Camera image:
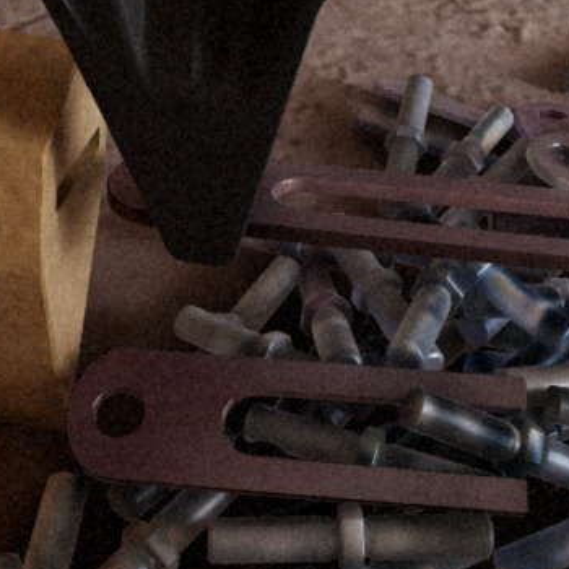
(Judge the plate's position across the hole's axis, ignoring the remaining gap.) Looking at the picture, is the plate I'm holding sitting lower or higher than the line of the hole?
lower
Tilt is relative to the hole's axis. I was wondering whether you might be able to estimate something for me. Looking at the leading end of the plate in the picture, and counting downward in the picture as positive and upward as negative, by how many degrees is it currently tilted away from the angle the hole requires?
+4°
